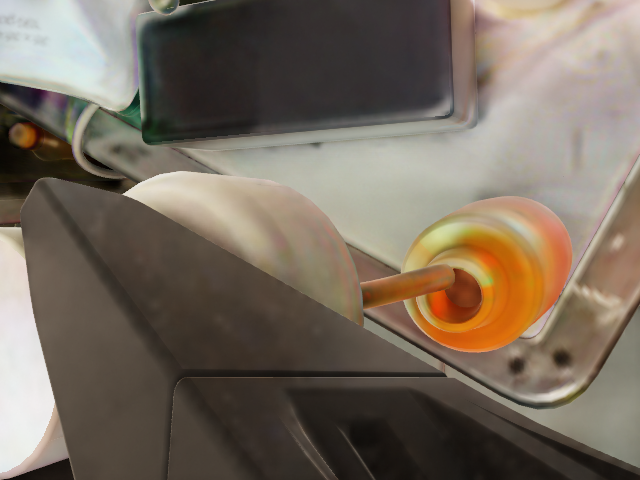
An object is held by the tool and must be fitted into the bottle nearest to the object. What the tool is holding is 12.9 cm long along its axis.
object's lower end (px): (443, 276)
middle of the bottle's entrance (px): (453, 295)
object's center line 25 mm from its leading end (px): (406, 282)
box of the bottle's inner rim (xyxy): [425, 268, 481, 322]
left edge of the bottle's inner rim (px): (425, 293)
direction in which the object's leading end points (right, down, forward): [0.49, 0.00, 0.87]
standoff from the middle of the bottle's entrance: 4 mm
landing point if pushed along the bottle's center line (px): (446, 274)

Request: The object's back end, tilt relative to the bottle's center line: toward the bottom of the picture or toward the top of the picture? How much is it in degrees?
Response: up, 5°

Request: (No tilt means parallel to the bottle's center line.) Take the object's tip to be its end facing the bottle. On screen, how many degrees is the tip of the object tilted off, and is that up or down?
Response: 5°, down

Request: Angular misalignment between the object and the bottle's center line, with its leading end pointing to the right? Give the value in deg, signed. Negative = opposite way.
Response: +5

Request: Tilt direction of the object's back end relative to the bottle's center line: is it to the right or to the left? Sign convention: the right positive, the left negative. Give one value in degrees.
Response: -5

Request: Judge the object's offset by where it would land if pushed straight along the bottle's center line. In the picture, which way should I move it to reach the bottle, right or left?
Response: right

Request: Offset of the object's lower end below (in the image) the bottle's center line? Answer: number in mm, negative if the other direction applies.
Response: -5
